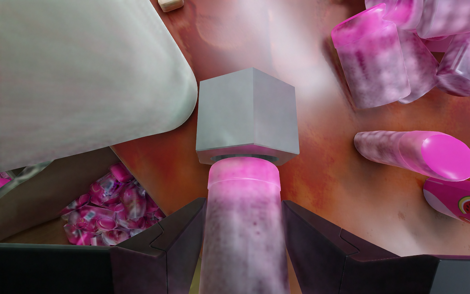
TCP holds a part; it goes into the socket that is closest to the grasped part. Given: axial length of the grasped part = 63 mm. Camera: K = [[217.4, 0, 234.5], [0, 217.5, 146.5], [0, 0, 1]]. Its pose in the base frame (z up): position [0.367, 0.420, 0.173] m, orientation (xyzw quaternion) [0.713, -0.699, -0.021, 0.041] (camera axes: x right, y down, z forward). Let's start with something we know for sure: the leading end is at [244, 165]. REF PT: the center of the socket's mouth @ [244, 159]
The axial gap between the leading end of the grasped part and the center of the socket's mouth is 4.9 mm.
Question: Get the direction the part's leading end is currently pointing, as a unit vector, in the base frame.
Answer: [0.75, -0.02, -0.66]

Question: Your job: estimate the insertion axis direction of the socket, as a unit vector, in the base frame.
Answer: [0.93, 0.00, -0.36]

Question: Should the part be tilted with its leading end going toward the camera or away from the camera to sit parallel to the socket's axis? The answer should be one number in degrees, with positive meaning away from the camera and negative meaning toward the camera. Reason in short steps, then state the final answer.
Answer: If it were straight, the part would be seen about 79° from end-on
It's seen about 58° from end-on
Its back end leans 79 - 58 = 21° toward the camera, so its leading end points away from the camera
=> -21
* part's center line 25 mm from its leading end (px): [244, 209]
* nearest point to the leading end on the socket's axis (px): [244, 167]
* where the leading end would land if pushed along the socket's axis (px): [244, 156]
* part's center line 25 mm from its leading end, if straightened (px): [244, 212]
